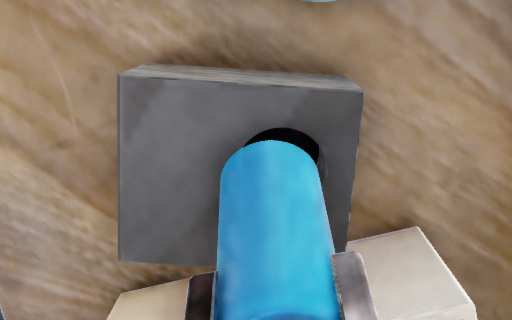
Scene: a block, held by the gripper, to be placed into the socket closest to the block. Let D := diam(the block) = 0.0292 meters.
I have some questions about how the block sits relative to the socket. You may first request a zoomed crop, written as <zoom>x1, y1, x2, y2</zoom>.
<zoom>140, 20, 440, 320</zoom>
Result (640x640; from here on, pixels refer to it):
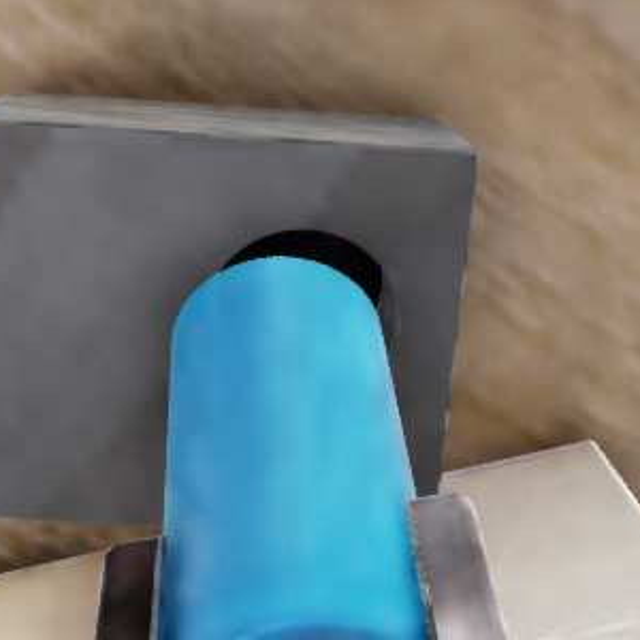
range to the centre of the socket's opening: 16.8 cm
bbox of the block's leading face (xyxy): [171, 254, 380, 420]
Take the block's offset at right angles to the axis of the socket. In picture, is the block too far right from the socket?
No
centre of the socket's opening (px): (301, 326)
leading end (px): (276, 342)
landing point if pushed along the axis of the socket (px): (275, 316)
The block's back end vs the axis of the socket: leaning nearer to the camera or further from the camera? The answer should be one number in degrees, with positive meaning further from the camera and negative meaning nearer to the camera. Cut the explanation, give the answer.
20
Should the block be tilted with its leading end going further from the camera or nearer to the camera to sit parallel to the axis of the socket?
further
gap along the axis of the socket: 13.0 mm
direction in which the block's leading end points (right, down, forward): [-0.03, -0.58, 0.81]
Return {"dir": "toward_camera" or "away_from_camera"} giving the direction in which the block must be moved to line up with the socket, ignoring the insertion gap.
{"dir": "away_from_camera"}
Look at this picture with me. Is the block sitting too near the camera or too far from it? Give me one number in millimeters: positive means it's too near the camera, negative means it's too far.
+1.8 mm
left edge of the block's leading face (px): (172, 350)
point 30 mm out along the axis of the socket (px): (308, 394)
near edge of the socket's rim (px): (295, 229)
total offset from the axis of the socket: 4.2 mm
